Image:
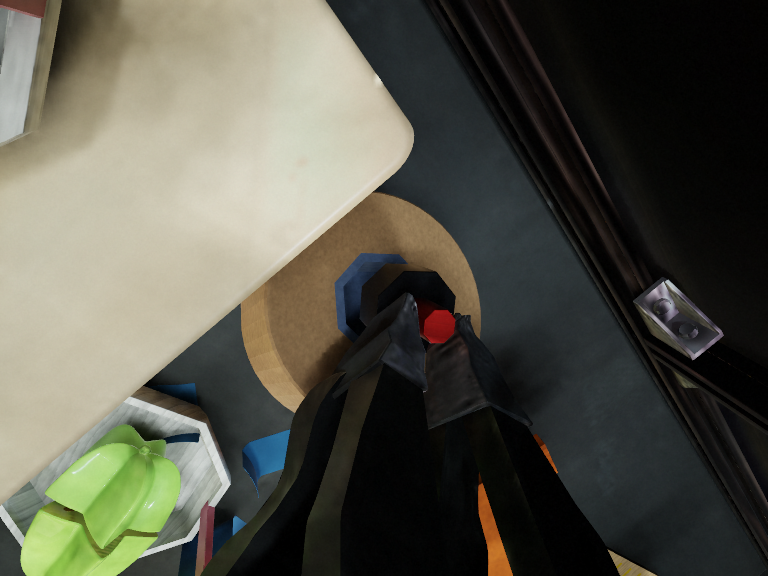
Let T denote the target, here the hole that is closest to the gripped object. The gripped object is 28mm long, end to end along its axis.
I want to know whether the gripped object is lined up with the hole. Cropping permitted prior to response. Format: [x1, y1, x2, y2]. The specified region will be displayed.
[310, 220, 470, 380]
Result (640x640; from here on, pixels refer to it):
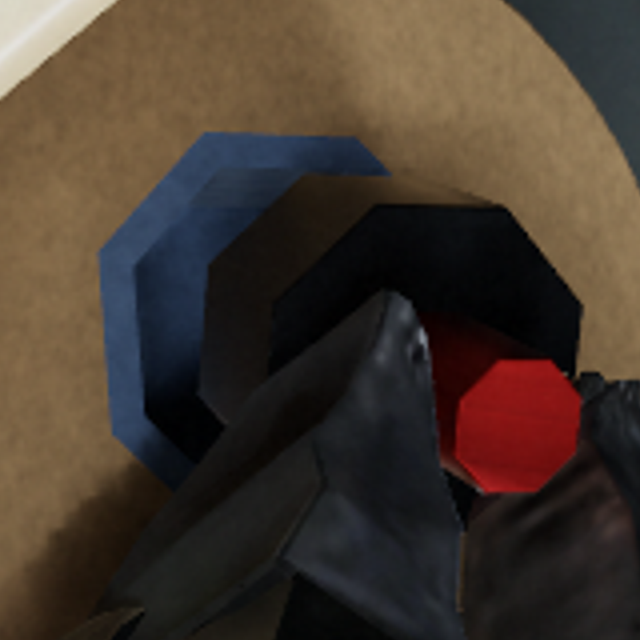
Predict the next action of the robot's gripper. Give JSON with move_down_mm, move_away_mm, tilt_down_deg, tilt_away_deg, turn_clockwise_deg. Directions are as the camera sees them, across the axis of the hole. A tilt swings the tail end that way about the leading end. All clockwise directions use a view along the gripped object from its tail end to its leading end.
{"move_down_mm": -0.7, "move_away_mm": -0.2, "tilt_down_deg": -19, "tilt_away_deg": 13, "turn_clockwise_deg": 0}
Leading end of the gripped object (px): [349, 329]
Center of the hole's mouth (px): [300, 338]
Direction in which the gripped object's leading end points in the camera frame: [-0.36, -0.19, 0.92]
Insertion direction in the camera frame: [-0.46, 0.20, 0.87]
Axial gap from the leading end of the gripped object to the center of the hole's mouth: 7 mm
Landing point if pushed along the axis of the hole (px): [305, 345]
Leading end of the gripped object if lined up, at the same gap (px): [344, 322]
